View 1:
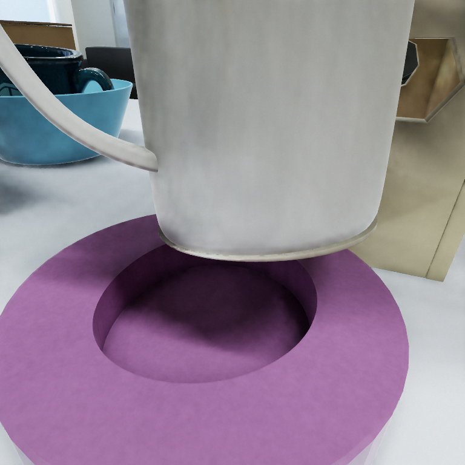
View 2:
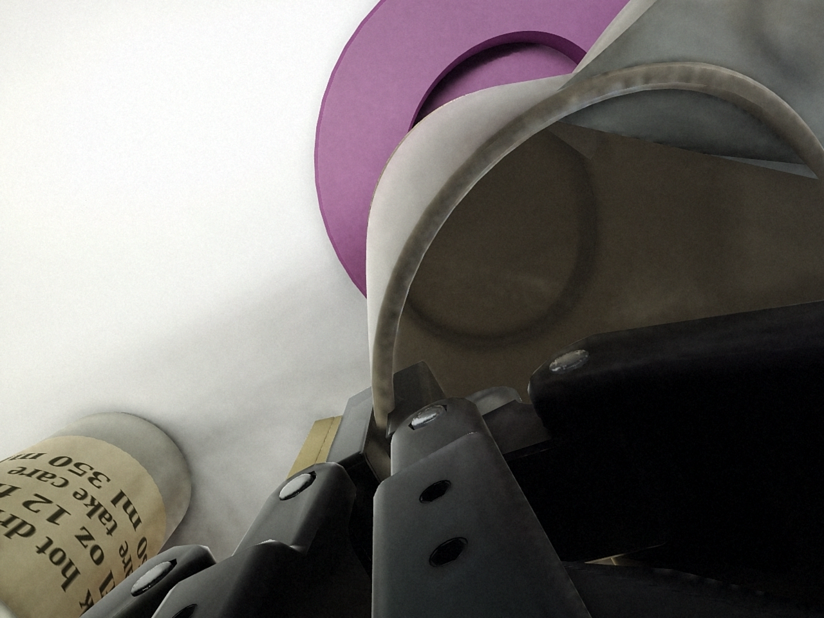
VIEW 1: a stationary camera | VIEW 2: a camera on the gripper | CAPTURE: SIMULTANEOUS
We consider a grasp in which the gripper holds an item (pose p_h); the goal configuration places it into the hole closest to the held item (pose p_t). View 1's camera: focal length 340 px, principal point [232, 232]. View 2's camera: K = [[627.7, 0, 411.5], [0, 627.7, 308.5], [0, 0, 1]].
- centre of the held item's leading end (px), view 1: [263, 217]
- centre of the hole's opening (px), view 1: [207, 288]
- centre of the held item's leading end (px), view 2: [491, 230]
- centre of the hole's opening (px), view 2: [521, 166]
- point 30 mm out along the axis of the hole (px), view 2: [535, 165]
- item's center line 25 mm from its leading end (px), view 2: [512, 248]
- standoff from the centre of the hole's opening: 26.3 mm
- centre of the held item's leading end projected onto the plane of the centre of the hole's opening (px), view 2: [484, 223]
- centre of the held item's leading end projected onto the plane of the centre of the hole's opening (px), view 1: [259, 274]

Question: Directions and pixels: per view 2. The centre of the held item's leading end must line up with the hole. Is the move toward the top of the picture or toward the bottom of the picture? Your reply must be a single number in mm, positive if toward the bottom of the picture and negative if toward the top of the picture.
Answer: -19.8

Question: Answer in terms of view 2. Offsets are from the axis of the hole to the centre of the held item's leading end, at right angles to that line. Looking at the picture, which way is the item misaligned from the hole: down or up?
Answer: Down

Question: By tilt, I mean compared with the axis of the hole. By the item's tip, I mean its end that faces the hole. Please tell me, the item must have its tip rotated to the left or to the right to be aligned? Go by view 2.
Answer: To the right.

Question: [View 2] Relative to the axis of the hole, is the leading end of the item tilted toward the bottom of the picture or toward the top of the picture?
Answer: up

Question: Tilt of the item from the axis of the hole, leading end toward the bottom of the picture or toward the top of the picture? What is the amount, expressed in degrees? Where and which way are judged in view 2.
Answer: 7° up
